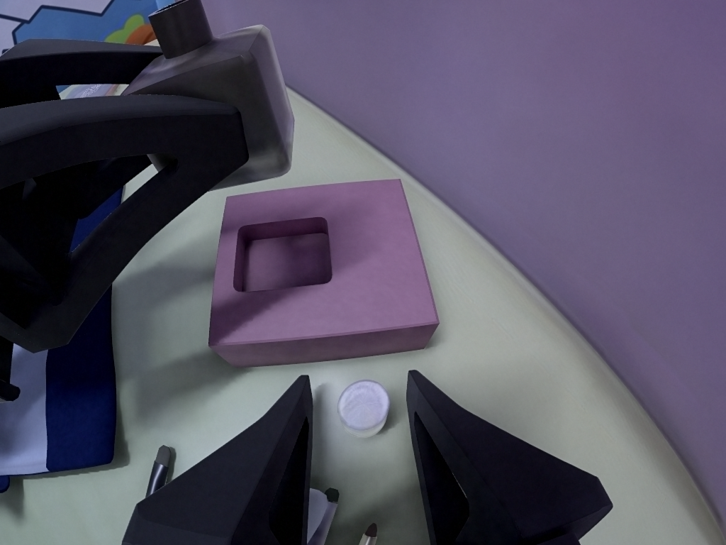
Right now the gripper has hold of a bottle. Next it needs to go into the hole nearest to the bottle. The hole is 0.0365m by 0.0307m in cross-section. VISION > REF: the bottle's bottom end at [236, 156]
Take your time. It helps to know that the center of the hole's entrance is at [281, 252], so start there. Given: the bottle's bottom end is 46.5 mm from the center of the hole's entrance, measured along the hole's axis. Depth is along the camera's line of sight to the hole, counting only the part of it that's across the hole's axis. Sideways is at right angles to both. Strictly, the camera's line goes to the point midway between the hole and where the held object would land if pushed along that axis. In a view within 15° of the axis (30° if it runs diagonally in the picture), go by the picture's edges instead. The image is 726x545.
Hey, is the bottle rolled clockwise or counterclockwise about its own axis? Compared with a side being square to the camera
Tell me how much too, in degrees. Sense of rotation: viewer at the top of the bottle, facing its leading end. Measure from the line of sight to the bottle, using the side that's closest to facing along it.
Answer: 23 deg clockwise

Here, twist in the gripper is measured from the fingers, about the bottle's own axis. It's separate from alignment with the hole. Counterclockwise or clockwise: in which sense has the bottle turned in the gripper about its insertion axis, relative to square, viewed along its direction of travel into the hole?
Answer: Clockwise

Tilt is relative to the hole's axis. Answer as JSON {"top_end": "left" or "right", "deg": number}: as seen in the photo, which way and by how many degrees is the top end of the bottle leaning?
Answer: {"top_end": "left", "deg": 4}

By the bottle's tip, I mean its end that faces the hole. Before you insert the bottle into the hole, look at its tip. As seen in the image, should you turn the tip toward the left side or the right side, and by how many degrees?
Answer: The left side, 4 degrees

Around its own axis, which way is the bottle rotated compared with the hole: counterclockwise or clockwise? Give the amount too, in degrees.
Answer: 1 deg clockwise

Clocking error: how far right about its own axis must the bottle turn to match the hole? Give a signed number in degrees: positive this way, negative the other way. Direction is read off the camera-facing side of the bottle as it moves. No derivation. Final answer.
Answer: 1
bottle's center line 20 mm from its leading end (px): [210, 93]
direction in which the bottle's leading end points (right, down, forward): [0.06, 0.50, 0.86]
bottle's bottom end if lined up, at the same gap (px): [251, 152]
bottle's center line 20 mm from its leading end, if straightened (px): [217, 91]
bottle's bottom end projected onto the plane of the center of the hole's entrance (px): [270, 254]
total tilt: 4 deg
